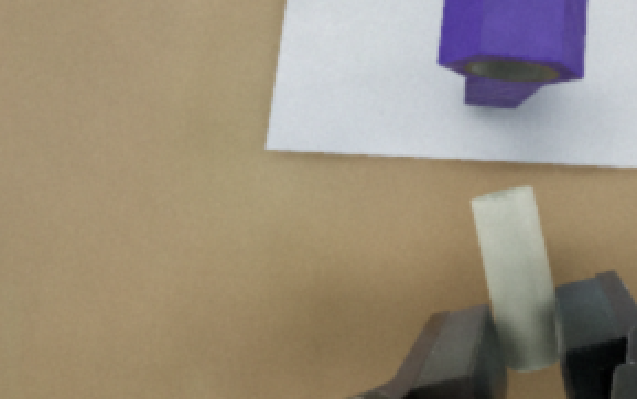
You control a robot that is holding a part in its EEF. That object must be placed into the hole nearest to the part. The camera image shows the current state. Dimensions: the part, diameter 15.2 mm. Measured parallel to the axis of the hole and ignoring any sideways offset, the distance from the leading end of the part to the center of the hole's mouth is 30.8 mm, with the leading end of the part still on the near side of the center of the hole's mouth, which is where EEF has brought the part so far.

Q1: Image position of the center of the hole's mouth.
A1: (511, 72)

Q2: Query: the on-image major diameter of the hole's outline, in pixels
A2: 80 px

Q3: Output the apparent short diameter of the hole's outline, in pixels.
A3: 17 px

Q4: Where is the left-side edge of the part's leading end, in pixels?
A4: (470, 200)

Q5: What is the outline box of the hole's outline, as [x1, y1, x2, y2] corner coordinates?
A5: [471, 62, 551, 80]

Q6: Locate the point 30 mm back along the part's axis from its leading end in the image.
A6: (528, 319)

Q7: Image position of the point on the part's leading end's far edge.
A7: (500, 190)

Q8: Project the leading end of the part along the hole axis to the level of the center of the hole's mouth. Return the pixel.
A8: (511, 70)

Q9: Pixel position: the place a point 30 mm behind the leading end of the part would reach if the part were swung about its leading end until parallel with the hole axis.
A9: (491, 326)

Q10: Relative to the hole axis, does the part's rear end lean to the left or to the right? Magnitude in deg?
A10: right, 17 degrees

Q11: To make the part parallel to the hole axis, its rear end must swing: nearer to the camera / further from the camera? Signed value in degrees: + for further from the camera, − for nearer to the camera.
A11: -6

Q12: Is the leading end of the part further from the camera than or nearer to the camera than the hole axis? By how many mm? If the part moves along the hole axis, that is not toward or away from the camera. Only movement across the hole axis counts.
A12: Unclear from this view: probably between 6.0 mm nearer and 6.0 mm further. I'd look again from closer, or from another side.
